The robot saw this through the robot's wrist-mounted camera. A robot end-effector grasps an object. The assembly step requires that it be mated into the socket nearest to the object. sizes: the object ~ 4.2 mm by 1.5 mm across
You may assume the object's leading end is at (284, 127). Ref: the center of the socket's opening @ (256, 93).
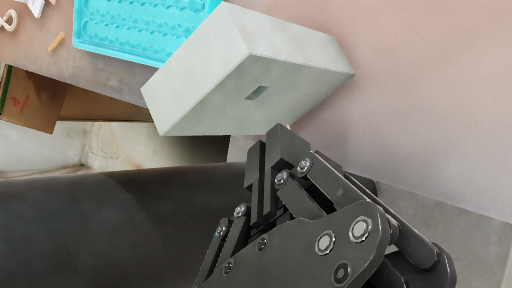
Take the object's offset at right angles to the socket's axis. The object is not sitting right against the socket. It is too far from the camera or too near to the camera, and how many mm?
Too far from the camera, by 6.6 mm.
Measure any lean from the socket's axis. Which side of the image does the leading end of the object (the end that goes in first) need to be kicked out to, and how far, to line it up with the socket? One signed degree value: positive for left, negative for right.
10°
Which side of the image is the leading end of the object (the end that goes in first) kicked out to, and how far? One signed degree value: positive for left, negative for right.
-10°
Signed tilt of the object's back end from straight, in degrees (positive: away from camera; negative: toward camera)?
-20°
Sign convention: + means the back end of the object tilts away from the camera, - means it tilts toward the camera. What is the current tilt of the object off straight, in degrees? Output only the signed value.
-20
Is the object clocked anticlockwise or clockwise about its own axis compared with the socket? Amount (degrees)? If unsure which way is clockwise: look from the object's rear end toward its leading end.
Hard to tell from this view: probably between 17 degrees clockwise and 26 degrees anticlockwise. I'd look again from closer, or from another side.
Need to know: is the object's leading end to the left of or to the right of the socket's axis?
Right
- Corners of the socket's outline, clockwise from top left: (243, 99), (259, 85), (270, 86), (254, 100)
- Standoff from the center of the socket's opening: 15.2 mm
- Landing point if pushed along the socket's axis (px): (267, 94)
